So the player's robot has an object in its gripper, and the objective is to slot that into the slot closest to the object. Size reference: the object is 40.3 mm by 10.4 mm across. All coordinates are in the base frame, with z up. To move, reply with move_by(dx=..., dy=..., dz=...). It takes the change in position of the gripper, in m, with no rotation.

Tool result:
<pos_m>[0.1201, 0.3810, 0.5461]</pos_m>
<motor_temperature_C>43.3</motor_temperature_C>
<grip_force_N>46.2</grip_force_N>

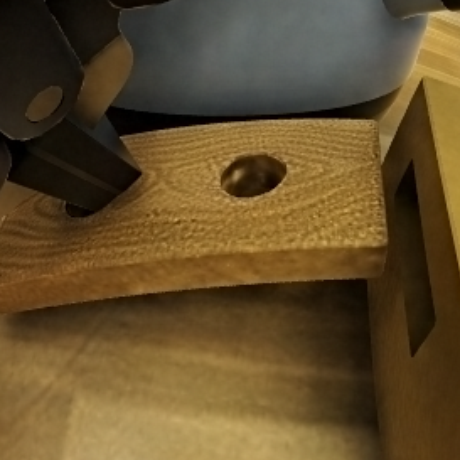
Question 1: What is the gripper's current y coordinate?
0.3810 m
